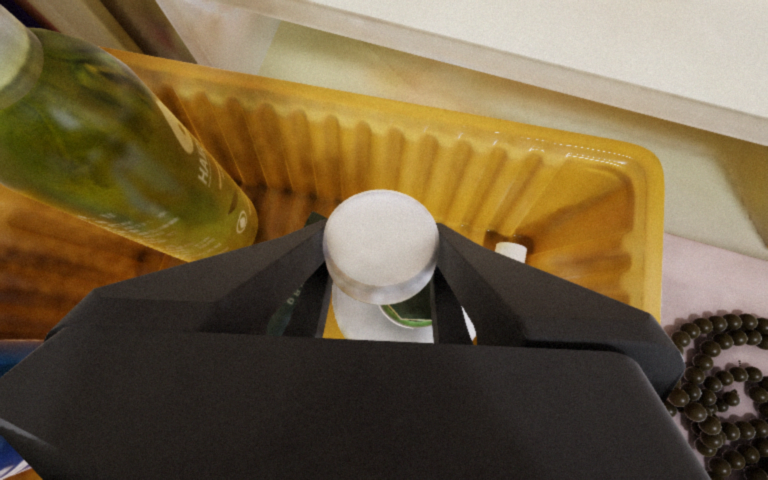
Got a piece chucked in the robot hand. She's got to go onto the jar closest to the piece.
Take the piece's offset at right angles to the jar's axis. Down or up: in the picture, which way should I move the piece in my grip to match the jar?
down

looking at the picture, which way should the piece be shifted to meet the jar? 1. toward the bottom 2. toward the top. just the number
1

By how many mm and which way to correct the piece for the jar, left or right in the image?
12.1 mm right

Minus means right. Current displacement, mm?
12.1 mm

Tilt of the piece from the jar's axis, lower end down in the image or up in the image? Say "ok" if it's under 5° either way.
Down

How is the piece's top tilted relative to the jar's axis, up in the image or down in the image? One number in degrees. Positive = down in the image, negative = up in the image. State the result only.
-16

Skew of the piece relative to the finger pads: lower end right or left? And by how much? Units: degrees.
0°
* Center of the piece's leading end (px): x=381, y=252
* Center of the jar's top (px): x=419, y=280
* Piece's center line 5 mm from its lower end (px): x=381, y=243
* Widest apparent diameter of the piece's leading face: 111 px
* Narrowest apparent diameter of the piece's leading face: 98 px
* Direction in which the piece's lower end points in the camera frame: [-0.01, 0.51, 0.86]
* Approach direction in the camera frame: [0.00, 0.26, 0.96]
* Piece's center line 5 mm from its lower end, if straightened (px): x=381, y=248
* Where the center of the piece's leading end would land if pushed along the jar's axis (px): x=381, y=263
